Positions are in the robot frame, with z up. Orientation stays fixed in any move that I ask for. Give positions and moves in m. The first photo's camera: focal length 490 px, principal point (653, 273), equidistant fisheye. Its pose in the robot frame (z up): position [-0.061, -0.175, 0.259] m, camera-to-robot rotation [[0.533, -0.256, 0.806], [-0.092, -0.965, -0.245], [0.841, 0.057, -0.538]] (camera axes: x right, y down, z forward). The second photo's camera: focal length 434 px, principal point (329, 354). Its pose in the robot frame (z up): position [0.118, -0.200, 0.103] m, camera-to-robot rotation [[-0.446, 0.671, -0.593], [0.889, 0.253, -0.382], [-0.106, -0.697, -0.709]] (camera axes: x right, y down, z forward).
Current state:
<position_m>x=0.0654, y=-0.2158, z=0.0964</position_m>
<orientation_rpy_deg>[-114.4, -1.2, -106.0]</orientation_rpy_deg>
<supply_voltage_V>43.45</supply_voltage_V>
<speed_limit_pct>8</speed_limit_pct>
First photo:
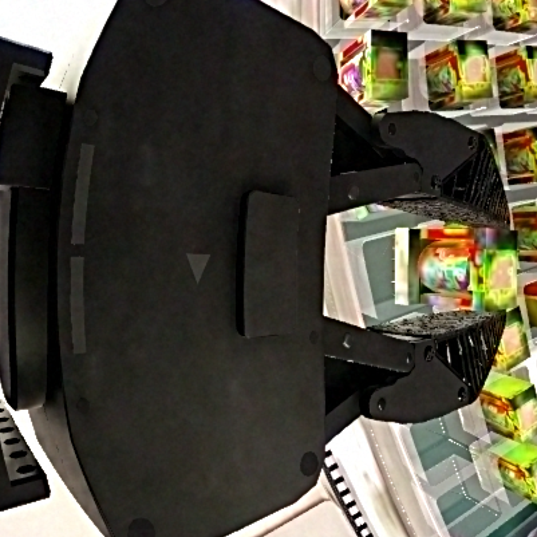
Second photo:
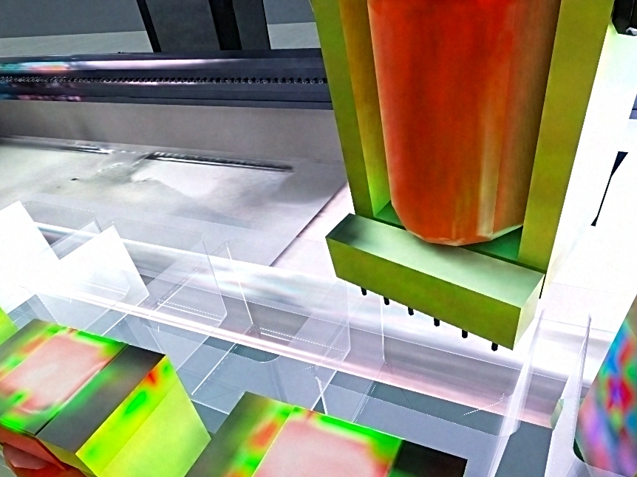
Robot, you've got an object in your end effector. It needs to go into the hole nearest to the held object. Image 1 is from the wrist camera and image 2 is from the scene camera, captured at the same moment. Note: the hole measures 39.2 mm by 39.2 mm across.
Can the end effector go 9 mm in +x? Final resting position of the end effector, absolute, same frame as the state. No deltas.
x=0.0744, y=-0.2158, z=0.0964
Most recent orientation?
[-114.4, -1.2, -106.0]
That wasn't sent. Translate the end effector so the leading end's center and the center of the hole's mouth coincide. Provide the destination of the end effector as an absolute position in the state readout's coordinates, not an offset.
x=0.0667, y=-0.2208, z=0.0781
